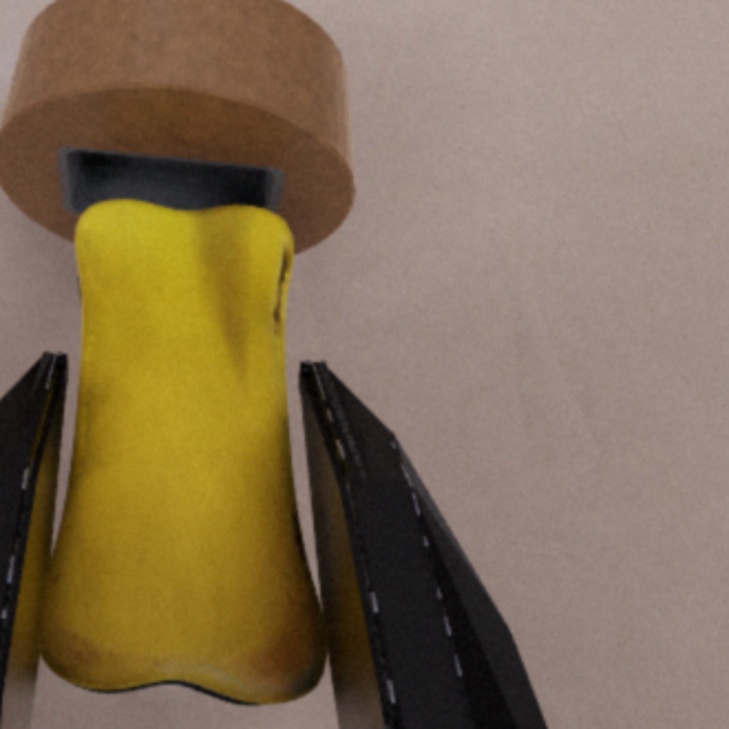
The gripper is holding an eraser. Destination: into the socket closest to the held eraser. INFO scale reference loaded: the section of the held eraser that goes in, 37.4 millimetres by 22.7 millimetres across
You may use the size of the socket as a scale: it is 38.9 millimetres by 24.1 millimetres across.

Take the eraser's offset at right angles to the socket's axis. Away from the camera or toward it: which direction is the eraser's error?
Toward the camera.
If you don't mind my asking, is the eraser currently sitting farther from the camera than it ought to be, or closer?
closer
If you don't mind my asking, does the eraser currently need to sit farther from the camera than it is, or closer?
farther
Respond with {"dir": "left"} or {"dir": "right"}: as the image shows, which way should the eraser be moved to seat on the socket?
{"dir": "left"}
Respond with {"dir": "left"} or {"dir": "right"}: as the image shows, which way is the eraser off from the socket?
{"dir": "right"}
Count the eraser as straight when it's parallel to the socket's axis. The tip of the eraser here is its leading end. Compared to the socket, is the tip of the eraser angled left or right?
Left.
